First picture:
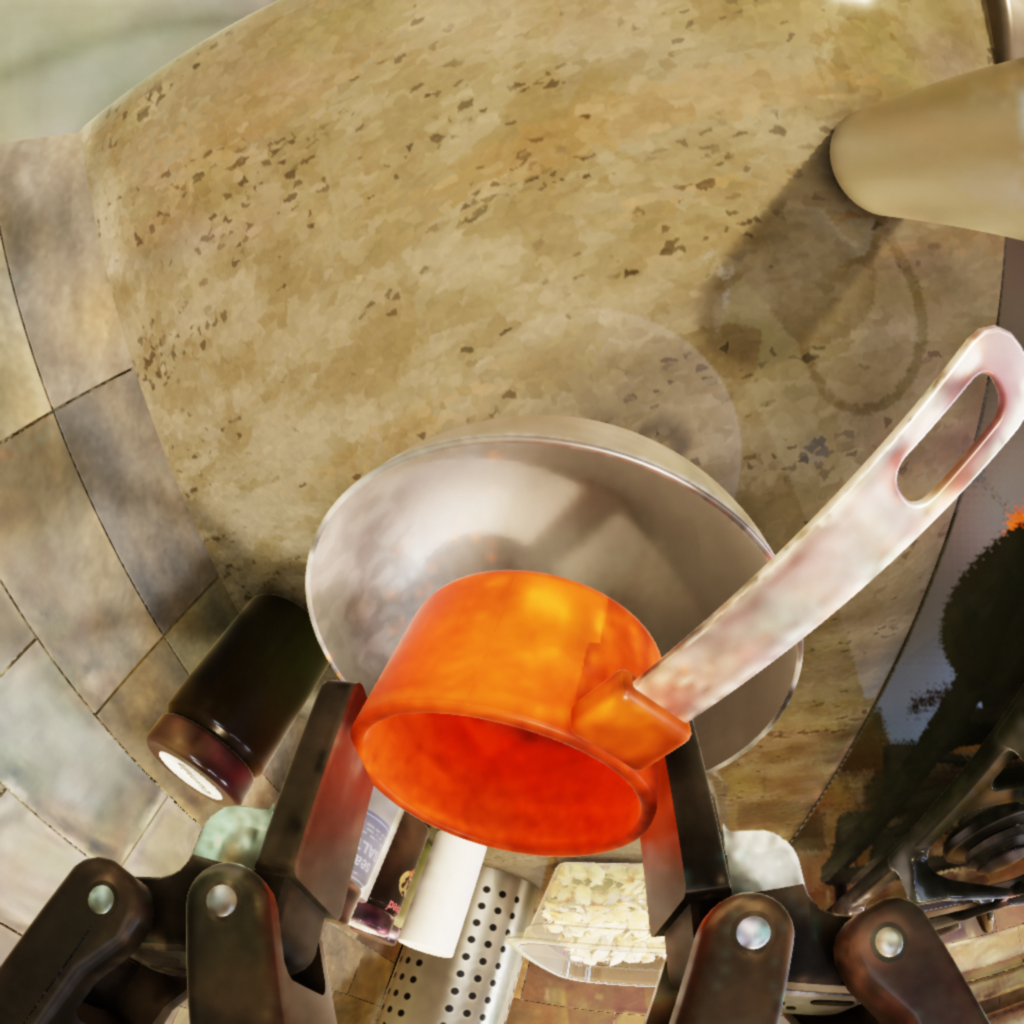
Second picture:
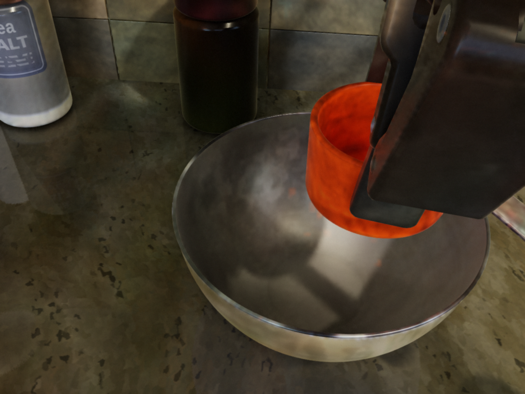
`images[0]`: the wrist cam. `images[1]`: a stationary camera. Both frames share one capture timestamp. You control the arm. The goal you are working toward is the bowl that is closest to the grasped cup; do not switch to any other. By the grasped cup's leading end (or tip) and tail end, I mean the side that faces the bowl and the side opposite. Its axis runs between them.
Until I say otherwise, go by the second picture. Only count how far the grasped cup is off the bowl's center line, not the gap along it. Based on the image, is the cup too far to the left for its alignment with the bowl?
No
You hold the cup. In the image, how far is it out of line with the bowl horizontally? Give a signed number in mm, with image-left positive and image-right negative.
-16.0 mm
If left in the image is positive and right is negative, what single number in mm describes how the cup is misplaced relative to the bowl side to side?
-16.0 mm
